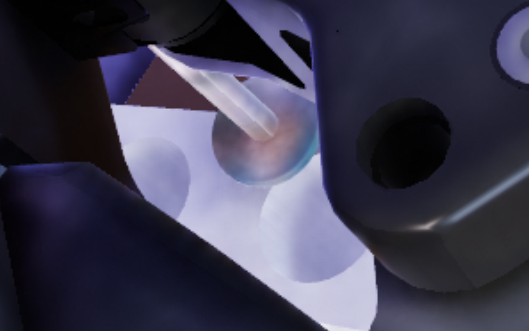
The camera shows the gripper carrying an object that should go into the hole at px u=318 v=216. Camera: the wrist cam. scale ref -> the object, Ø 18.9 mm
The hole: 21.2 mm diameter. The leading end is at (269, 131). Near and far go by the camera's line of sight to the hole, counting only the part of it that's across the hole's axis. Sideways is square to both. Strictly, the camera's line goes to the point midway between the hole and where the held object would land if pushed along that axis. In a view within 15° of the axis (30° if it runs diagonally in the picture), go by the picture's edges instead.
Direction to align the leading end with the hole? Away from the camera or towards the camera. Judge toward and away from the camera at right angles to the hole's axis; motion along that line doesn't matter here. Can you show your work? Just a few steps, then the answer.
Leading end at (269, 131), hole at (318, 216)
Gap along the axis ≈ 7.1 mm
Pushed straight in, it lands at (292, 151)
Its miss has a component of 61.6 px away from the camera
Scale that way ≈ 5.09 px/mm
Offset = 61.6 / 5.09 = 12.1 mm
Final answer: Towards
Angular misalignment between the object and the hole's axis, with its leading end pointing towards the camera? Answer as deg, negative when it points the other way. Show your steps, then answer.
If it were straight, the object would be seen about 42° from end-on
It's seen about 35° from end-on
Its rear end leans 42 - 35 = 7° towards the camera, so its leading end points away from the camera
Final answer: -7
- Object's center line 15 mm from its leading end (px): (225, 92)
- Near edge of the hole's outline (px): (362, 255)
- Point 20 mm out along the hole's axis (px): (250, 158)
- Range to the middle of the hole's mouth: 24.5 cm
